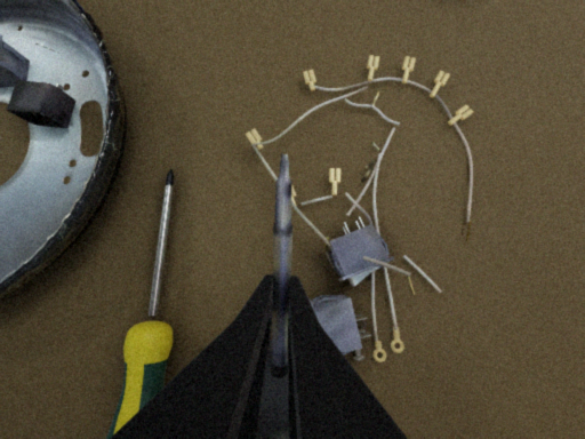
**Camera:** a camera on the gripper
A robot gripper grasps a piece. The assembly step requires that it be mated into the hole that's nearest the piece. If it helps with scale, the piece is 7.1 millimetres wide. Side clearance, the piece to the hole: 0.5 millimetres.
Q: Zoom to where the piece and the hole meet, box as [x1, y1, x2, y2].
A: [220, 310, 340, 430]
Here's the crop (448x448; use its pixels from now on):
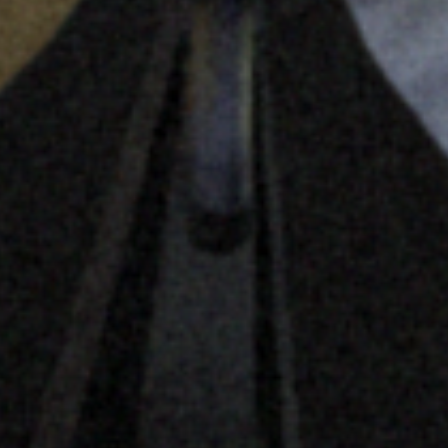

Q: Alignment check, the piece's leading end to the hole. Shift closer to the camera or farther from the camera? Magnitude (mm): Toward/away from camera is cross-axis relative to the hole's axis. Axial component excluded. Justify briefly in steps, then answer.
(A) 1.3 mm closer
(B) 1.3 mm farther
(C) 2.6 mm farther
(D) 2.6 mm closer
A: Leading end at [221, 191], hole at [219, 223]
Gap along the axis ≈ 2.0 mm
Pushed straight in, it lands at [223, 203]
Its miss has a component of 19.0 px farther from the camera
Scale that way ≈ 7.21 px/mm
Offset = 19.0 / 7.21 = 2.6 mm
=> D

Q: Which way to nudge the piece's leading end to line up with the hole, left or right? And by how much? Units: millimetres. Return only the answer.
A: 0.8 mm left

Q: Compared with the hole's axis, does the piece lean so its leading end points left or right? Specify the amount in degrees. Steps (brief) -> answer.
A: Leading end at [221, 191]
20 mm back along its center line: [224, 70]
If it were straight, that would be at [206, 67]
The difference has a component of 17.6 px right
At about 8.77 px/mm, that's 17.6 / 8.77 = 2.0 mm
Its tail end leans asin(2.0 / 20) = 6° that way, so its leading end points left
=> 6 degrees left

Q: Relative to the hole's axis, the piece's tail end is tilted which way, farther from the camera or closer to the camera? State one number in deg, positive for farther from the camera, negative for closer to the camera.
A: -2

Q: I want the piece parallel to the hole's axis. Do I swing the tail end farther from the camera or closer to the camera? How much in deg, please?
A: 2 degrees farther

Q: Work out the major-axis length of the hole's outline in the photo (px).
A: 70

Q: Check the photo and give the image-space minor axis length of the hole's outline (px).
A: 60

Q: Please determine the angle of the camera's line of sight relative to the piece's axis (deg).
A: 38

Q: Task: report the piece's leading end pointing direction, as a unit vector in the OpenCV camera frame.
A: [-0.03, 0.91, 0.41]

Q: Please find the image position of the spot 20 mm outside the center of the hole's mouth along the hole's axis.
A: [203, 99]

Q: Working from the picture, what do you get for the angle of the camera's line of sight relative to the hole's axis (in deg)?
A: 38
